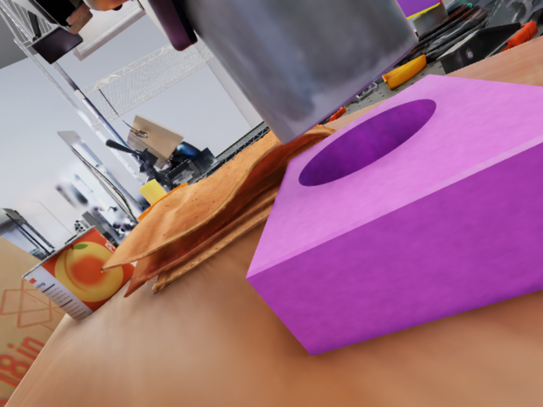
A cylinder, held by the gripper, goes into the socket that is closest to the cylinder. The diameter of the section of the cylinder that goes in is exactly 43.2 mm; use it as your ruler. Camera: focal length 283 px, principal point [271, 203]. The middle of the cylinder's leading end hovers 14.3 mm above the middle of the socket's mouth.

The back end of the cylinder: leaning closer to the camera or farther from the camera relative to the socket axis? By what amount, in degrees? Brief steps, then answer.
If it were straight, the cylinder would be seen about 83° from end-on
It's seen about 87° from end-on
Its back end leans 87 - 83 = 4° farther from the camera, so its bottom points closer to the camera
Answer: farther, 4°
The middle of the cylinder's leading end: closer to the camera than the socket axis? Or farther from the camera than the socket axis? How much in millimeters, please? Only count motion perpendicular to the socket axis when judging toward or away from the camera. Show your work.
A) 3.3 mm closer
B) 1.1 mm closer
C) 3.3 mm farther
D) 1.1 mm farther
Bottom at [343, 98], socket at [358, 142]
Gap along the axis ≈ 14.3 mm
Pushed straight in, it lands at [367, 140]
Its miss has a component of 2.9 px closer to the camera
Scale that way ≈ 0.89 px/mm
Offset = 2.9 / 0.89 = 3.3 mm
Answer: A
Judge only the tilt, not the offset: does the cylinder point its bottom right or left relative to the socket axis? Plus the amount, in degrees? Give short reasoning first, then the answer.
Bottom at [343, 98]
20 mm back along its center line: [301, 36]
If it were straight, that would be at [305, 31]
The difference has a component of 5.8 px left
At about 4.1 px/mm, that's 5.8 / 4.1 = 1.4 mm
Its back end leans asin(1.4 / 20) = 4° that way, so its bottom points right
Answer: right, 4°
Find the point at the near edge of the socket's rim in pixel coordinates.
[370, 164]
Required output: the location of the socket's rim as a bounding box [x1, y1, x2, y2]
[299, 99, 436, 186]
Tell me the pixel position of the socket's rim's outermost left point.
[298, 178]
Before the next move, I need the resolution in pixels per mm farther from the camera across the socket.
0.9
